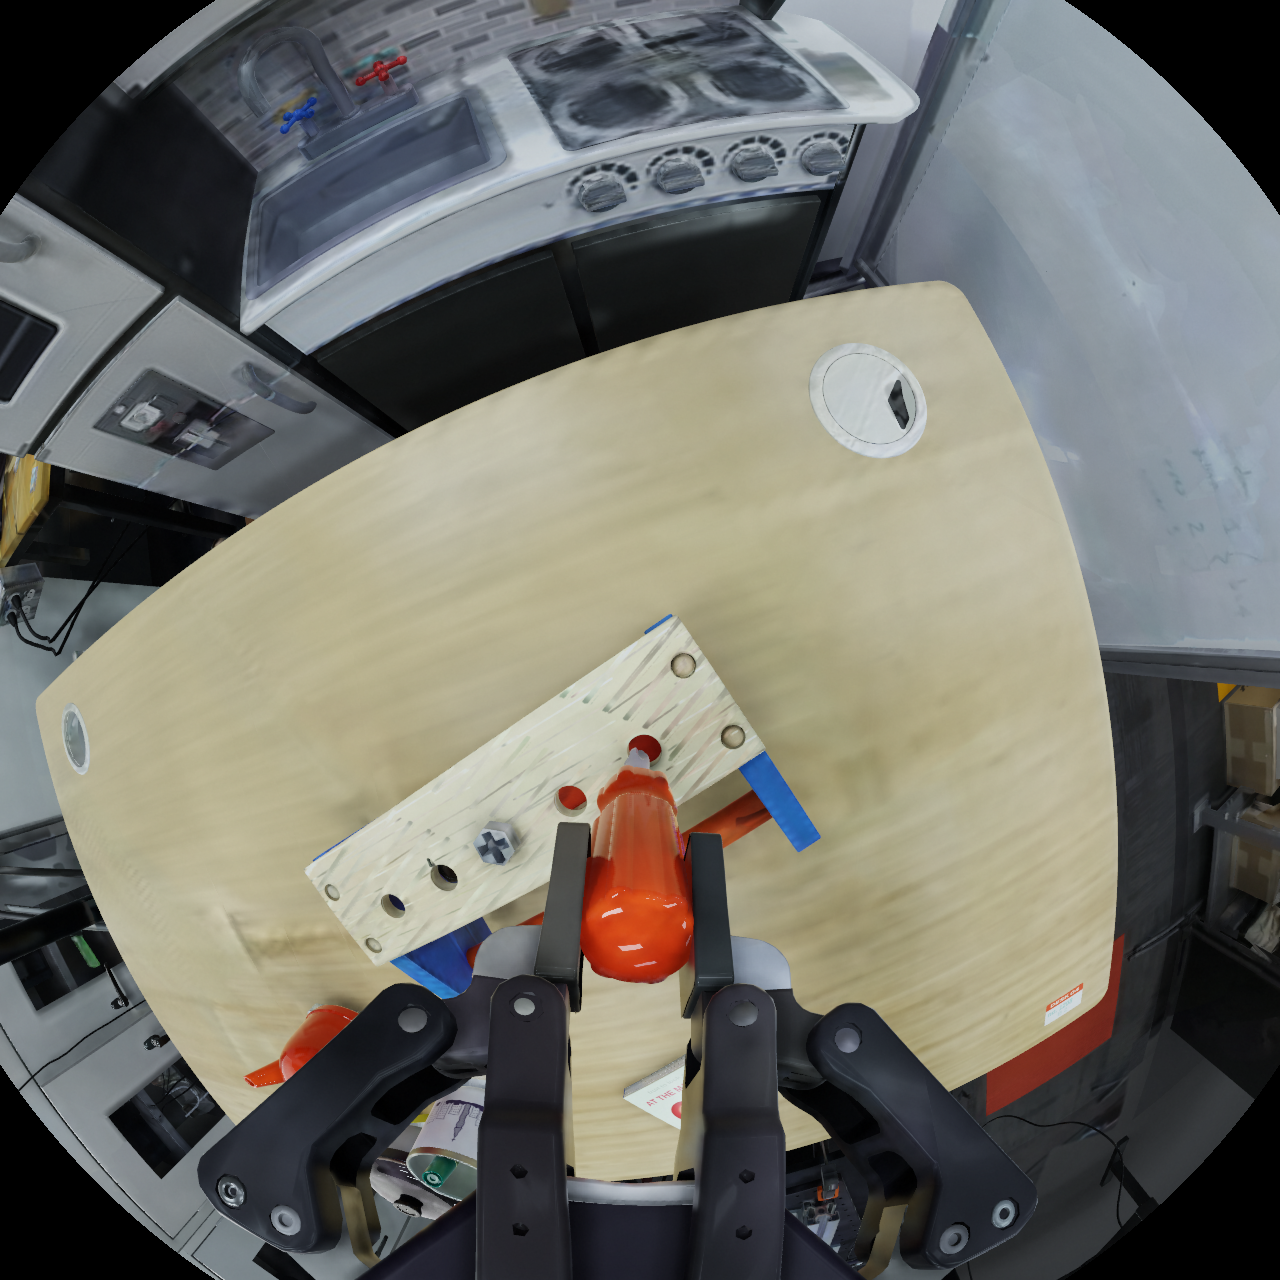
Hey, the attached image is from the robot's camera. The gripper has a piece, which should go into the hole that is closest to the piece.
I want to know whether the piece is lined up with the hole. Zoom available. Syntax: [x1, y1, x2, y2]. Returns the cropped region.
[580, 690, 680, 790]
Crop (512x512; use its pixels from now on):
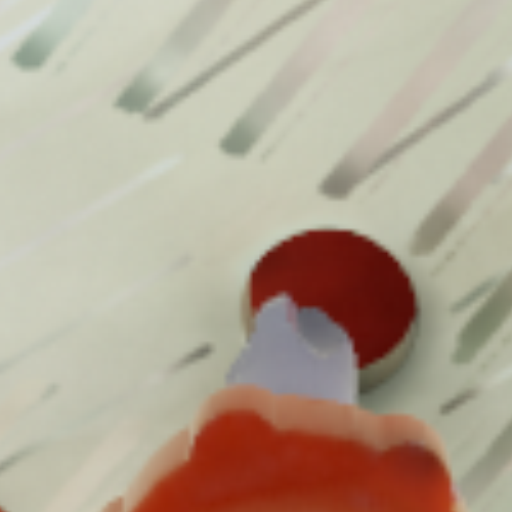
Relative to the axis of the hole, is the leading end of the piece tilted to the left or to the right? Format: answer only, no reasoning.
left
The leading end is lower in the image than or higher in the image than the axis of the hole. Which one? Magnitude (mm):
0 mm
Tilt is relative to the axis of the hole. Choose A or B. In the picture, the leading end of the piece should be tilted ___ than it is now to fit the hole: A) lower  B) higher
A
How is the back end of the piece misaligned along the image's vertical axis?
Tilted down
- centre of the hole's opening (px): [328, 314]
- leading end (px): [290, 322]
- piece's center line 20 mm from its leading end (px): [291, 395]
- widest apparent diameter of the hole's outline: 176 px
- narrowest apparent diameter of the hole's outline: 168 px
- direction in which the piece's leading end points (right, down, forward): [-0.01, -0.07, 1.00]
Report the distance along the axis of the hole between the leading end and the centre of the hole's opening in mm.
Unclear from nearly end-on: about 0 to 8 mm. A look from the side would help.
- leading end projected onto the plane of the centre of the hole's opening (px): [291, 317]
